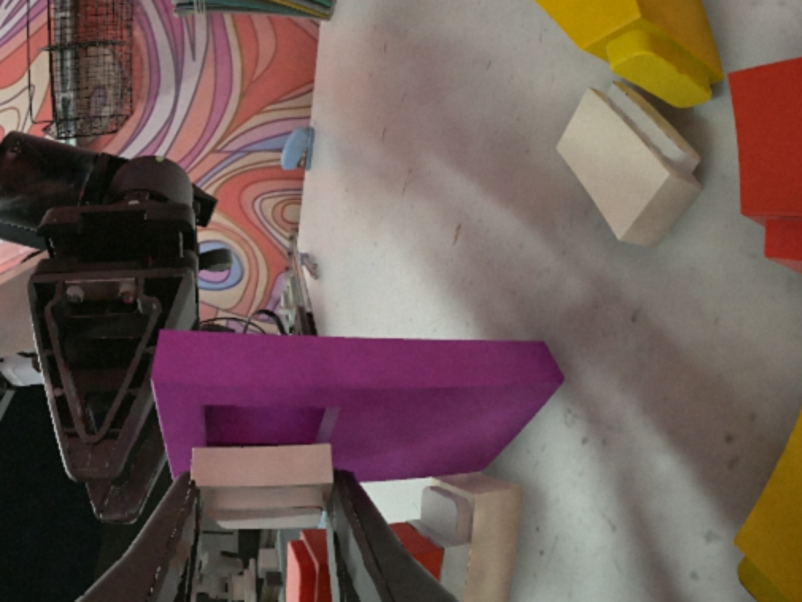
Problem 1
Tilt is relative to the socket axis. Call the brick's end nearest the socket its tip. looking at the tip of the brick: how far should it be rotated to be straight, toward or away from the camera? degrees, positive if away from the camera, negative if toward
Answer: +8°
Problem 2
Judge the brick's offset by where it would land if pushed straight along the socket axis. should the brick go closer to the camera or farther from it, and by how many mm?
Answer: closer to the camera, 2.9 mm
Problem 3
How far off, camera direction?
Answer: 2.9 mm too far from the camera.
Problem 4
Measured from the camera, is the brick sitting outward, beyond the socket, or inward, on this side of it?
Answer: Outward
